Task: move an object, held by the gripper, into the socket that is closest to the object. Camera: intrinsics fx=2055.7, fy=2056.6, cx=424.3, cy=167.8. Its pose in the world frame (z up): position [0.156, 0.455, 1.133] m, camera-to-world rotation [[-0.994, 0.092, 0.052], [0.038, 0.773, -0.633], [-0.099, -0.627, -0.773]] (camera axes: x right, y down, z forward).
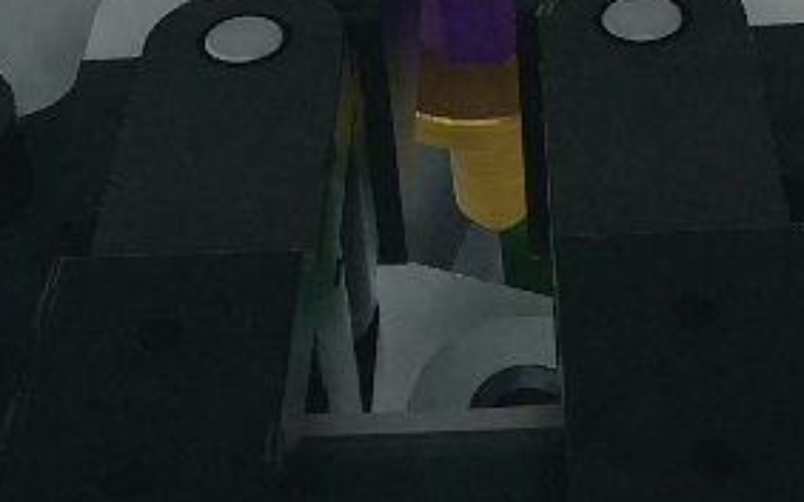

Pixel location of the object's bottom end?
(499, 210)
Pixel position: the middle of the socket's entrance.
(526, 413)
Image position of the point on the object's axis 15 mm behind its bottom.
(489, 111)
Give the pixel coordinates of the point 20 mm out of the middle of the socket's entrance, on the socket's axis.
(514, 305)
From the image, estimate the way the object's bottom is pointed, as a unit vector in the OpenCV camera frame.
[0.09, 0.61, 0.78]
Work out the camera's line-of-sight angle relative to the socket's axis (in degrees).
32
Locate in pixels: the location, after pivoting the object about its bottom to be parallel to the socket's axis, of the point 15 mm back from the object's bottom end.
(487, 109)
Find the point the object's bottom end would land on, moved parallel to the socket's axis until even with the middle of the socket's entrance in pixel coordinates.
(518, 382)
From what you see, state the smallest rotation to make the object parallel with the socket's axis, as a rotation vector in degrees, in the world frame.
[1, 1, 0]
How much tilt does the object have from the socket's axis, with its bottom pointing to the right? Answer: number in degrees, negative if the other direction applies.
-1
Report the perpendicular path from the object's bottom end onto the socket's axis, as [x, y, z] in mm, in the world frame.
[-0.6, 4.1, 0.0]
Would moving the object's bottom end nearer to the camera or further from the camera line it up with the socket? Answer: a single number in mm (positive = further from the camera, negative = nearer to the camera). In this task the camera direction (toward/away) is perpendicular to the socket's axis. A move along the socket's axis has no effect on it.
-4.1
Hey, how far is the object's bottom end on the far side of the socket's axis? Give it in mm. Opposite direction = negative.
4.1
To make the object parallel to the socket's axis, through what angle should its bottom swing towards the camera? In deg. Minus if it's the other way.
1
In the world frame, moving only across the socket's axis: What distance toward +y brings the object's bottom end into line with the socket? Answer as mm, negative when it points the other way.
4.1
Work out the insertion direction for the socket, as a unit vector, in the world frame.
[0.00, 0.00, -1.00]
